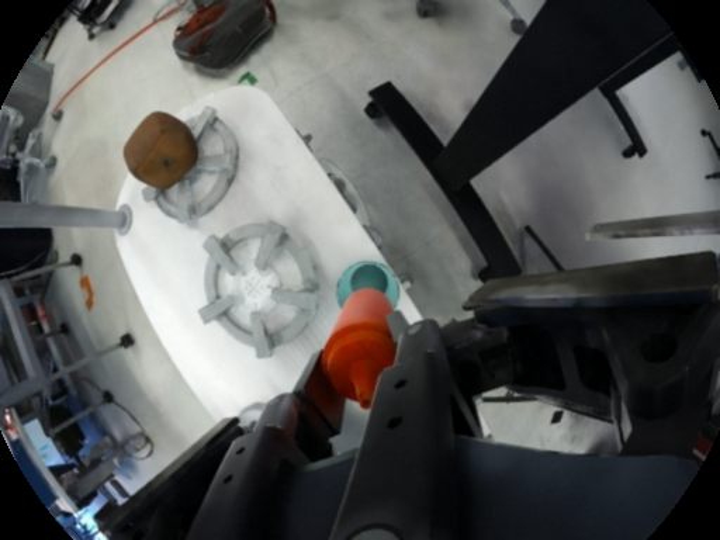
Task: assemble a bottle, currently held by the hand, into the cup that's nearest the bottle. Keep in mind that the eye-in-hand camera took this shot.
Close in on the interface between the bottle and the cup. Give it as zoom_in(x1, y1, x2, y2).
zoom_in(260, 200, 480, 420)
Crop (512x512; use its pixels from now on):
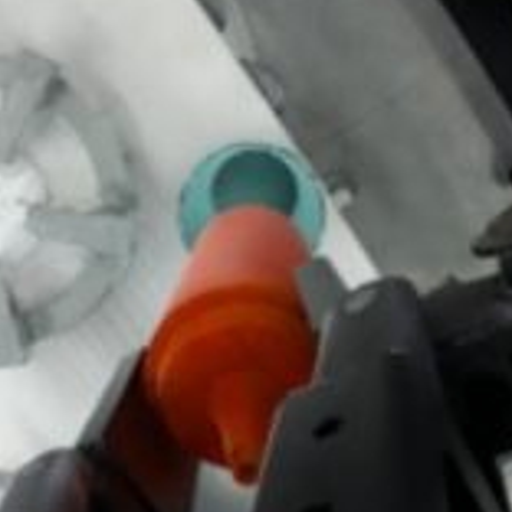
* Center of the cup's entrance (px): (251, 216)
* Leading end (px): (251, 261)
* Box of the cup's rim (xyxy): [181, 146, 322, 285]
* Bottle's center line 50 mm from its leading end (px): (249, 317)
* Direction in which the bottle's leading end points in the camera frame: [0.04, -0.09, 1.00]
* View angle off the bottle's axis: 14°

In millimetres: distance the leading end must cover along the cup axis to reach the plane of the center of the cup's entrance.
Unclear when looking along the axis: probably 7 to 28 mm. A side view would help.
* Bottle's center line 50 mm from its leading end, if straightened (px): (246, 312)
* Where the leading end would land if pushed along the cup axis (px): (252, 250)

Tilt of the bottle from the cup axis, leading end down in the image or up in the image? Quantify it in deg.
Up, 1°

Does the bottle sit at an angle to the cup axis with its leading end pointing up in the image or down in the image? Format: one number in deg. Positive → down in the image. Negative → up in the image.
-1

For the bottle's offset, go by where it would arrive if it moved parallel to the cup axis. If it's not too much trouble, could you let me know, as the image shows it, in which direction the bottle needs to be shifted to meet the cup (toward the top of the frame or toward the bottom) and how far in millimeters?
Toward the top of the frame, 11 mm

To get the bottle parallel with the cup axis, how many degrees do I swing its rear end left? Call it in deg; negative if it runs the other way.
1
